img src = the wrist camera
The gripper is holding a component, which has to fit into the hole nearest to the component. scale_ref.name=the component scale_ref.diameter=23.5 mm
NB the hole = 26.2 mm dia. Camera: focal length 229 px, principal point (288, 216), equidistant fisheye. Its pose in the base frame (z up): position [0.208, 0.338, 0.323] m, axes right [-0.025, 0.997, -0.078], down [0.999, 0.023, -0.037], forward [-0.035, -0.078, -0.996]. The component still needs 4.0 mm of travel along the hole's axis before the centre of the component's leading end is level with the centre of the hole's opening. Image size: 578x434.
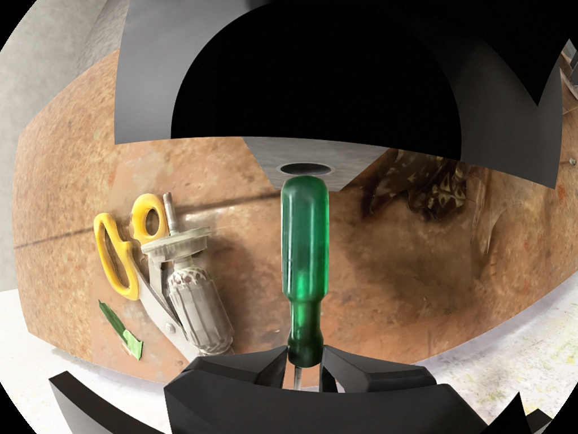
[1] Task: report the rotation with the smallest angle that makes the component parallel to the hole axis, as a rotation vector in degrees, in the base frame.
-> [0, 1, -2]
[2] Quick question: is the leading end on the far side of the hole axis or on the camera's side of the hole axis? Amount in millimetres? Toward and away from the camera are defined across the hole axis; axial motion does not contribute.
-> camera's side, 3 mm
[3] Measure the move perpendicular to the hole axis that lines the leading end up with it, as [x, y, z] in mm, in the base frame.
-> [0.0, 0.5, -2.7]
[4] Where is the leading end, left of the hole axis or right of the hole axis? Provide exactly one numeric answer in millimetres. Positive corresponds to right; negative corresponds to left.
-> -1
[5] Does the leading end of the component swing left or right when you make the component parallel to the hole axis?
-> right
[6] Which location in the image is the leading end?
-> (304, 176)
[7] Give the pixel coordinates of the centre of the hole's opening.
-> (305, 169)
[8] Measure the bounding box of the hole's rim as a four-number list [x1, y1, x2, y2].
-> [280, 163, 331, 175]
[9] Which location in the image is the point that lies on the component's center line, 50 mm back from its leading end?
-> (305, 276)
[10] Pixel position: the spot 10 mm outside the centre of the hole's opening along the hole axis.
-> (305, 188)
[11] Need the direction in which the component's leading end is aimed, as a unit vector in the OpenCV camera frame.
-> [0.00, -1.00, 0.06]
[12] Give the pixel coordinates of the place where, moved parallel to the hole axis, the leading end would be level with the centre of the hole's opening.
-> (304, 168)
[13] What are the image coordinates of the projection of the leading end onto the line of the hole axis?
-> (305, 177)
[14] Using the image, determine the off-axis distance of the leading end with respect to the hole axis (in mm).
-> 3 mm
